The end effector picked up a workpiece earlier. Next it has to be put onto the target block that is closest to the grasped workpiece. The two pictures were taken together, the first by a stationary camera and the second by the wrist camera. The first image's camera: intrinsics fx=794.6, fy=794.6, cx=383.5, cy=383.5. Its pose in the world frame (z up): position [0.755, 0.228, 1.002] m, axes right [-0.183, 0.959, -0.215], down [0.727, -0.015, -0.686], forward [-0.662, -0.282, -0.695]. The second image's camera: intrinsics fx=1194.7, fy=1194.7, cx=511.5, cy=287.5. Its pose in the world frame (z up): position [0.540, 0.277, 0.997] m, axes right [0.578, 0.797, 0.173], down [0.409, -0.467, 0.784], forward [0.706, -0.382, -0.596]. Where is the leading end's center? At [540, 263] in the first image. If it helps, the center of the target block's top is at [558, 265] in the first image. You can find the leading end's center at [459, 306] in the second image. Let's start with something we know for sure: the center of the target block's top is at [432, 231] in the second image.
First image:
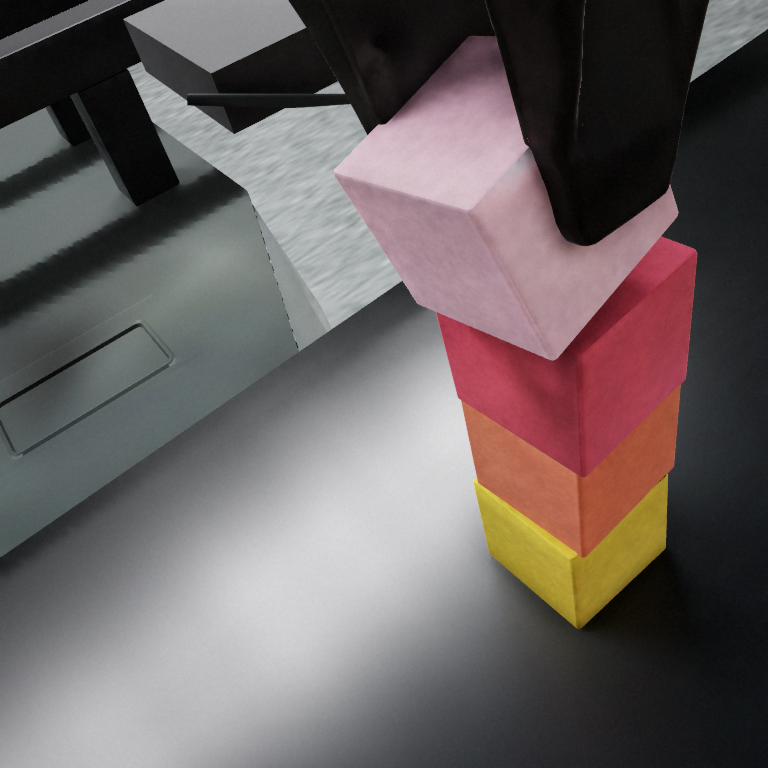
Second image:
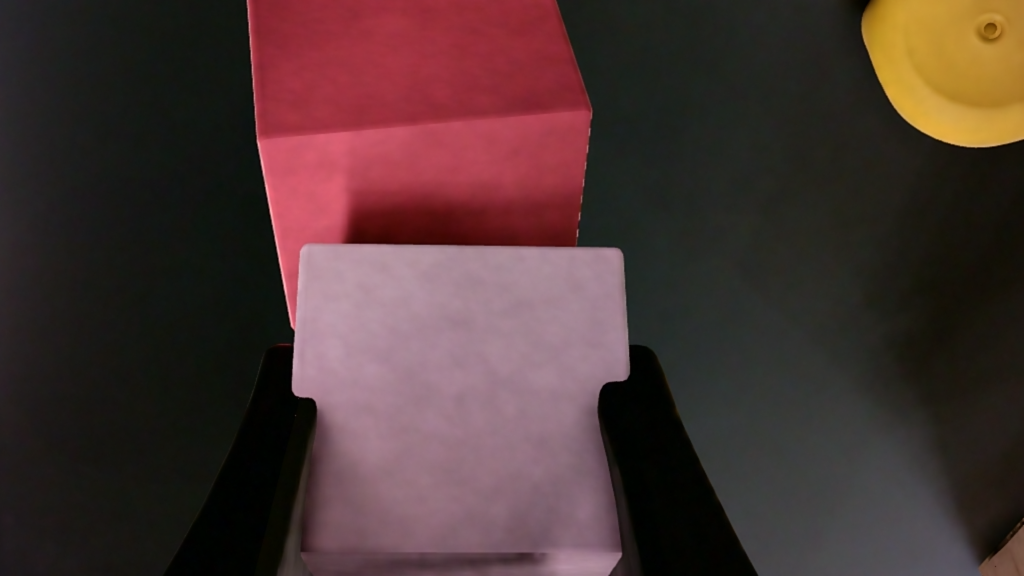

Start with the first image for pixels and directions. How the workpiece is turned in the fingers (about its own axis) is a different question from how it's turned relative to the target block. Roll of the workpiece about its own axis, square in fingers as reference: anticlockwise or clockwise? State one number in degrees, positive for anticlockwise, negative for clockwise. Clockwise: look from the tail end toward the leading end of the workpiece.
-1
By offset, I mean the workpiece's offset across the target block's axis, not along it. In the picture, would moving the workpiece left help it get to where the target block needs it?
No
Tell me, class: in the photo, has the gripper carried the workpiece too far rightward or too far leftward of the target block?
It has carried it too far leftward.
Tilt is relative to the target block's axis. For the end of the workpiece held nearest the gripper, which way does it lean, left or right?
left
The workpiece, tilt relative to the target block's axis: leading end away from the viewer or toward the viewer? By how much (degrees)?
away, 4 degrees
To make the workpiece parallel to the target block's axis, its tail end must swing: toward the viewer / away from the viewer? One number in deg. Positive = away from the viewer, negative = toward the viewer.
4
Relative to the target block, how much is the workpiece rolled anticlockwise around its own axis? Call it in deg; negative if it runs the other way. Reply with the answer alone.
0
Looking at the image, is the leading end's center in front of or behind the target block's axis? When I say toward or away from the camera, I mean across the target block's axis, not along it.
in front
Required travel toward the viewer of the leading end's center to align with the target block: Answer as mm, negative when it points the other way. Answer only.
-7
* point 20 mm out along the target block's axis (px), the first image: [551, 173]
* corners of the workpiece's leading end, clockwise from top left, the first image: [530, 180], [682, 213], [554, 365], [416, 305]
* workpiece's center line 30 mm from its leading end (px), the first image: [474, 129]
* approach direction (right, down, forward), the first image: [0.21, 0.69, 0.69]
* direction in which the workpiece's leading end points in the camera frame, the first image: [0.47, 0.59, 0.66]
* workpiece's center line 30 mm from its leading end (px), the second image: [458, 555]
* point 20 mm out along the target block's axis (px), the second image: [456, 369]
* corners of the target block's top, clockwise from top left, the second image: [254, 139], [597, 106], [572, 303], [291, 336]
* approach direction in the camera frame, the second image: [-0.17, -0.78, 0.60]
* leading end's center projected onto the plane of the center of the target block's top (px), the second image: [451, 266]
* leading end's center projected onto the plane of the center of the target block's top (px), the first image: [543, 290]
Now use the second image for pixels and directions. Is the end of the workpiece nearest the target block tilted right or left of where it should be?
right
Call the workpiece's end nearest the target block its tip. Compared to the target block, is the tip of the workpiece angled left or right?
Right.
